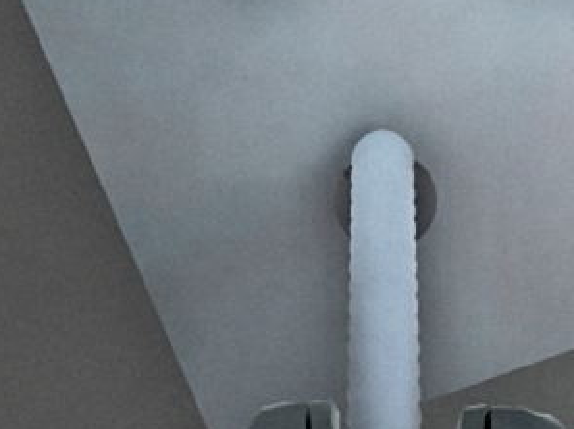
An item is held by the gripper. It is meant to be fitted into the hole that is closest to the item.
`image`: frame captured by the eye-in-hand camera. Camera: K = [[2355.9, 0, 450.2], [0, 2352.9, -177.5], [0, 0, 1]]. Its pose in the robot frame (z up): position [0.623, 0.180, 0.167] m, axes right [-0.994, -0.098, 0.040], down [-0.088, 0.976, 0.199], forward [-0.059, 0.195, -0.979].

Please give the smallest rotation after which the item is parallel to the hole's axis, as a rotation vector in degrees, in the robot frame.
[9, 0, 0]
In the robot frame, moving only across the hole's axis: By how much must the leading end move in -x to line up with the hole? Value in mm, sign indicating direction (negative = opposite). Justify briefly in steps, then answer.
Move right ≈ 0.1 mm, along [-0.99, -0.13, 0.00]
Move away from the camera ≈ 3.5 mm, along [-0.13, 0.99, 0.00]
x: 0.1 × -0.99 + 3.5 × -0.13 = -0.6 mm
So: 0.6
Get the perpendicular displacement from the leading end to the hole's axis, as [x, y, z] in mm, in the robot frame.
[-0.5, 3.5, 0.0]
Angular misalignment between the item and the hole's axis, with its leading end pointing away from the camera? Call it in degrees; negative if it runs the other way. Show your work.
If it were straight, the item would be seen about 19° from end-on
It's seen about 28° from end-on
Its back end leans 28 - 19 = 9° away from the camera, so its leading end points toward the camera
So: -9
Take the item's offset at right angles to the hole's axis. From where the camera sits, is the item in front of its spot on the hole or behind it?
in front
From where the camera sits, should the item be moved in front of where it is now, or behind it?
behind
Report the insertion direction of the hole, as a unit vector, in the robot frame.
[0.00, 0.00, -1.00]
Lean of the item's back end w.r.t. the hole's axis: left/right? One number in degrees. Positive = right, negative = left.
-1
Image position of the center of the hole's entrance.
(385,201)
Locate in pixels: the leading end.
(382,152)
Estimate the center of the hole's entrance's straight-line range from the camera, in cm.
13.7 cm
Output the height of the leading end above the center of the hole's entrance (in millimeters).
1.5 mm
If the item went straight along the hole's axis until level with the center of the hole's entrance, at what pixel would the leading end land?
(382,143)
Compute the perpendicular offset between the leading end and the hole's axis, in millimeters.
3.5 mm
